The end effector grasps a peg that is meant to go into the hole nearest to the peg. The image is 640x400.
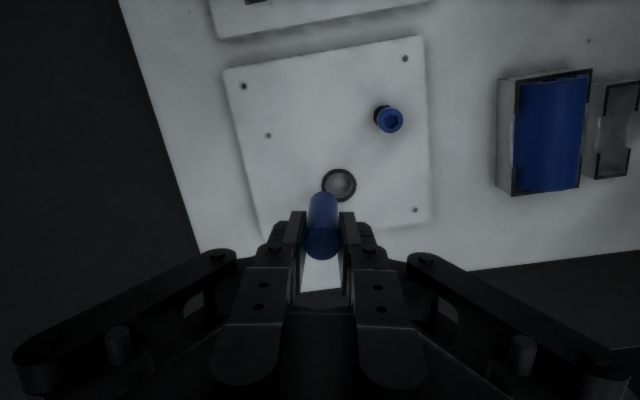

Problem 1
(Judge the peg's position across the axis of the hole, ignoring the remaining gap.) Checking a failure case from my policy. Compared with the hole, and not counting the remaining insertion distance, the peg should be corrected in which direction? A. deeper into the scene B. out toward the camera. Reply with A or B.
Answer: B
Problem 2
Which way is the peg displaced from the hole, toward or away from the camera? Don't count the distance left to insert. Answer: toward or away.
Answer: away
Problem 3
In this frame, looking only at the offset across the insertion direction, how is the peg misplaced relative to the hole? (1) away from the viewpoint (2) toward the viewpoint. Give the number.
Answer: 1
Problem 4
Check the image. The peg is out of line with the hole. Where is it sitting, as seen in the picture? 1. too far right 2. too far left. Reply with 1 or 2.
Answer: 2
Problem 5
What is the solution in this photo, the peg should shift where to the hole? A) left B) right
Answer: B
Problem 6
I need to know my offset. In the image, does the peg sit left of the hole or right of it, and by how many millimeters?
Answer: Left of it, 9.8 mm
